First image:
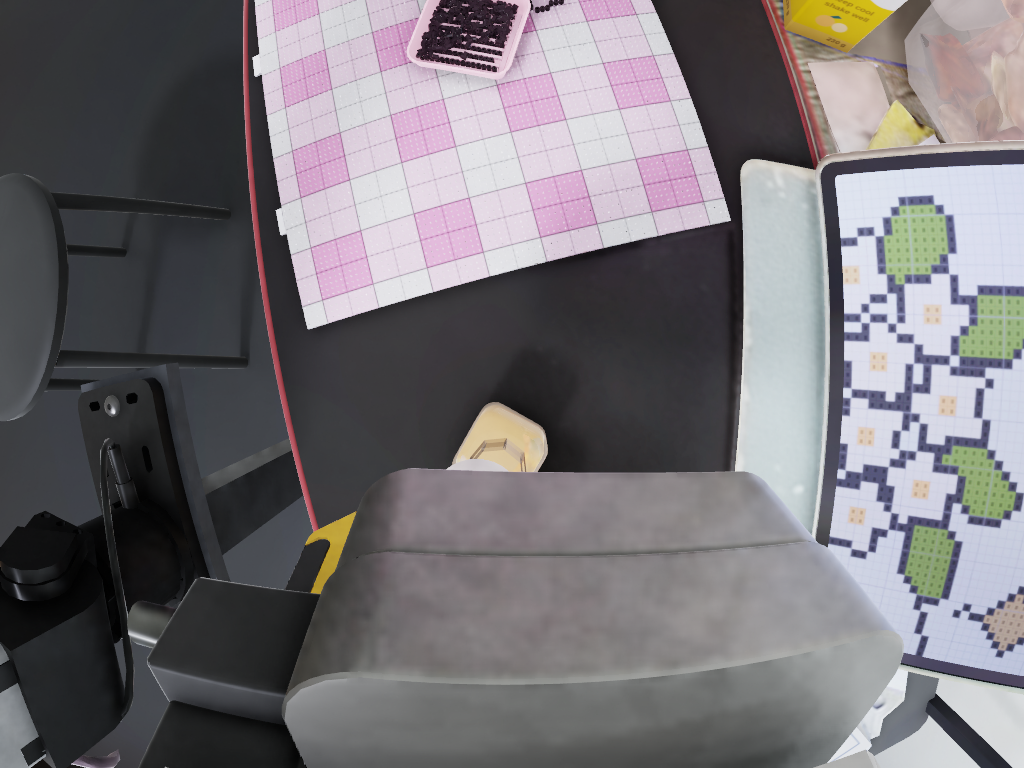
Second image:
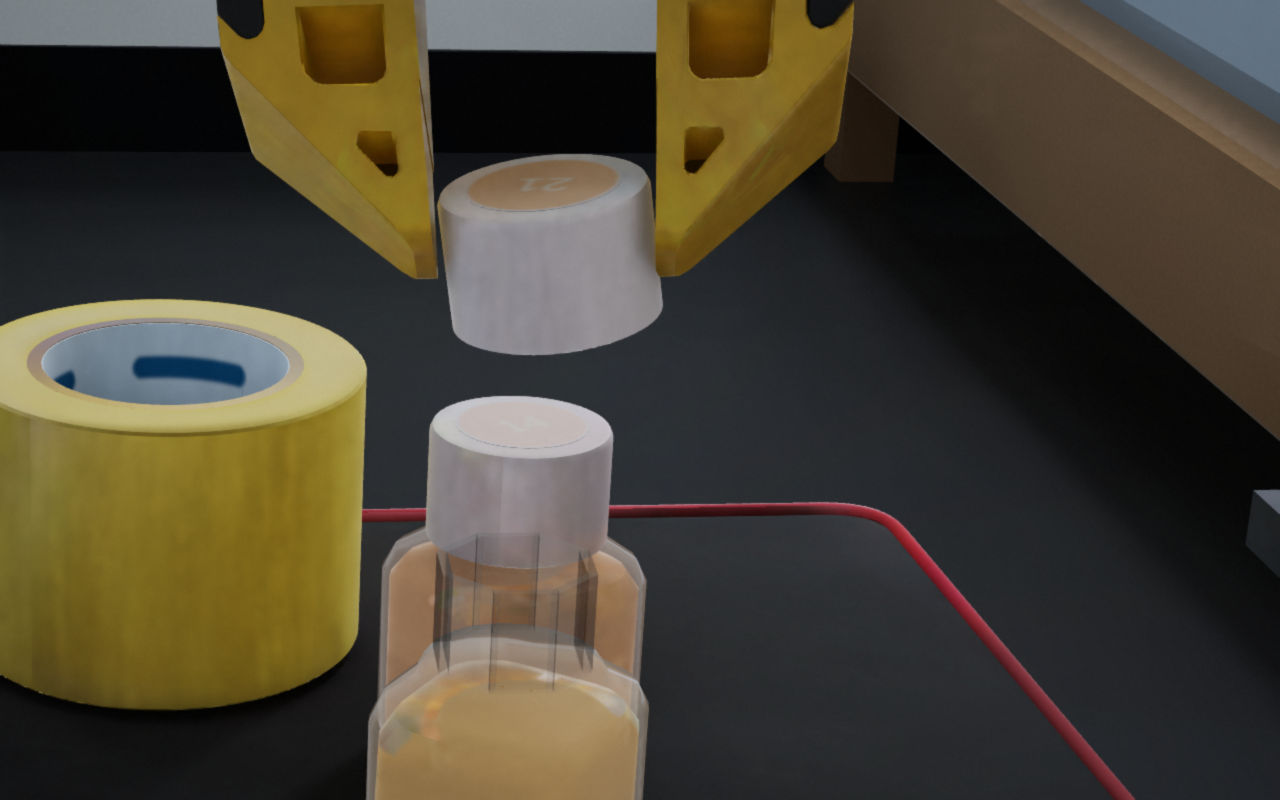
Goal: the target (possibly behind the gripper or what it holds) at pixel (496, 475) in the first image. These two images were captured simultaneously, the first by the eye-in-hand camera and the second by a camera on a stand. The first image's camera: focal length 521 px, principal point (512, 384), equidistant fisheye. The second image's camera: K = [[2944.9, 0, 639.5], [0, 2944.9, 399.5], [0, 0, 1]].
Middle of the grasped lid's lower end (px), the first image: (476, 504)
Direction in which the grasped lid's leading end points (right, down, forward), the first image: [-0.12, -0.06, 0.99]
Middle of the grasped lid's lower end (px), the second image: (557, 317)
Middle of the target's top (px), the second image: (517, 562)
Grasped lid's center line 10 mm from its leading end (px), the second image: (550, 247)
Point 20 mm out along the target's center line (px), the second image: (524, 427)
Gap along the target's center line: 36.4 mm
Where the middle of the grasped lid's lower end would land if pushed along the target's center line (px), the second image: (544, 566)
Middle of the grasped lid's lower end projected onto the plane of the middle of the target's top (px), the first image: (486, 472)
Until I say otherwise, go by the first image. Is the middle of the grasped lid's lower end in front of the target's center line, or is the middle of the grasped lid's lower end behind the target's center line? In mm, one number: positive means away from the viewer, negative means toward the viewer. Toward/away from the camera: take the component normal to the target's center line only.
-0.1
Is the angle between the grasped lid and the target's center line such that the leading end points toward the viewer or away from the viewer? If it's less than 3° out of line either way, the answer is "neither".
Away
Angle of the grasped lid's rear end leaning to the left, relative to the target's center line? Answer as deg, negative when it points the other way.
-8
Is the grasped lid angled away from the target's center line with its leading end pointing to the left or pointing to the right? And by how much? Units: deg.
8° left
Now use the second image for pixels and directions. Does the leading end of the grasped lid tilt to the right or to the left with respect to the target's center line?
Right
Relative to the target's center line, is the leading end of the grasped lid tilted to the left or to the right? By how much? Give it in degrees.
9° right
